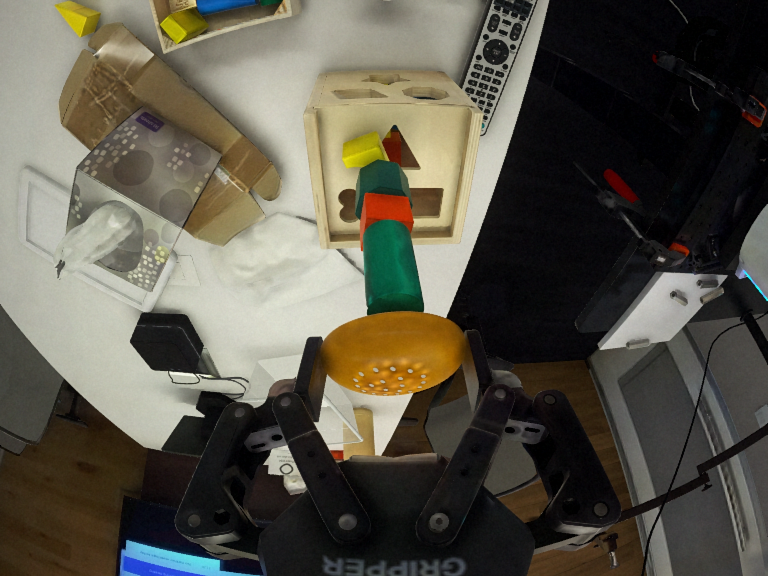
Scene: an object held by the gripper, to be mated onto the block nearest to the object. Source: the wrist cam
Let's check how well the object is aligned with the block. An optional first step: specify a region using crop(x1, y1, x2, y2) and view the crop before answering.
crop(230, 230, 480, 480)
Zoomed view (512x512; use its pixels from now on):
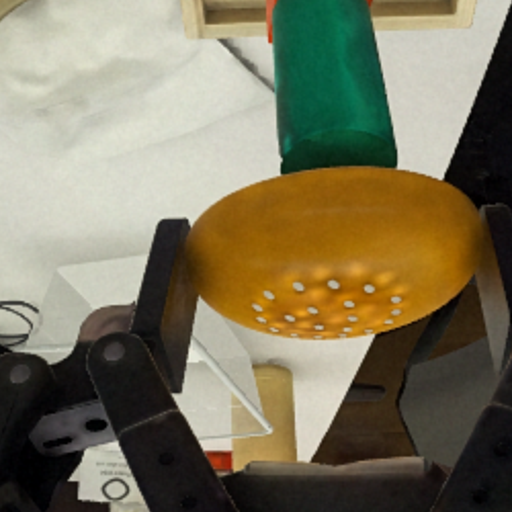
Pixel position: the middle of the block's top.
(339, 168)
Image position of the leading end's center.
(333, 243)
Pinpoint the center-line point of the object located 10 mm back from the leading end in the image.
(337, 281)
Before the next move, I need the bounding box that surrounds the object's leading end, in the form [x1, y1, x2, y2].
[185, 162, 478, 300]
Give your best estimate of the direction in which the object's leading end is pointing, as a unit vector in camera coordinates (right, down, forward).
[-0.07, -0.80, 0.60]
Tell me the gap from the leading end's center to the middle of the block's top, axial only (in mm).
20.2
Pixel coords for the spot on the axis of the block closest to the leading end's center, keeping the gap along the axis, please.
(347, 235)
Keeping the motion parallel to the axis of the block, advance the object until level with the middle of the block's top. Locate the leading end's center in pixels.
(326, 177)
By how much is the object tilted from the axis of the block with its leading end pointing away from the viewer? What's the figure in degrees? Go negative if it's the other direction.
-5.0
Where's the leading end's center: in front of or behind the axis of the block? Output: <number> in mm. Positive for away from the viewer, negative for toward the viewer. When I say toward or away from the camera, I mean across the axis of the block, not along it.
2.9
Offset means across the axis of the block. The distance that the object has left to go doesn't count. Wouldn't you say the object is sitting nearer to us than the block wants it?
No
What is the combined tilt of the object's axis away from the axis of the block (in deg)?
5.0
